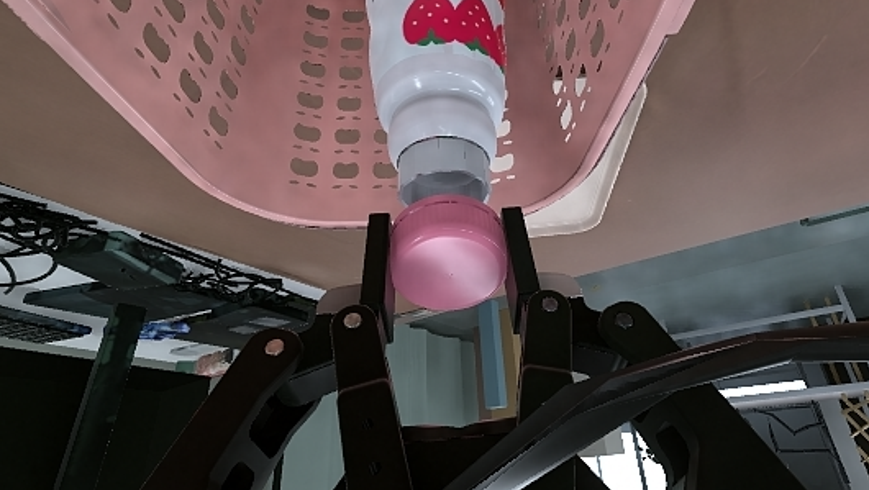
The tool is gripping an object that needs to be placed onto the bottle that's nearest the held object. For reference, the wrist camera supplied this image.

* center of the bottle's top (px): (445,196)
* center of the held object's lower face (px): (447,240)
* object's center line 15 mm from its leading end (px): (449,271)
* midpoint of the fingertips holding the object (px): (446,228)
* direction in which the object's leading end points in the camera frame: [-0.09, -0.65, 0.75]
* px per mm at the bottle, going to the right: 2.7
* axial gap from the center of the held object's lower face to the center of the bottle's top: 18 mm
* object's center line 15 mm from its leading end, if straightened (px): (449,281)
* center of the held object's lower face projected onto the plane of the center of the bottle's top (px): (445,195)

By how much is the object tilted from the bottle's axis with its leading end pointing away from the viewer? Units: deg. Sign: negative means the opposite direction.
22.6

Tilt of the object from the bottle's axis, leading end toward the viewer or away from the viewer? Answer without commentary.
away
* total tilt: 22.6°
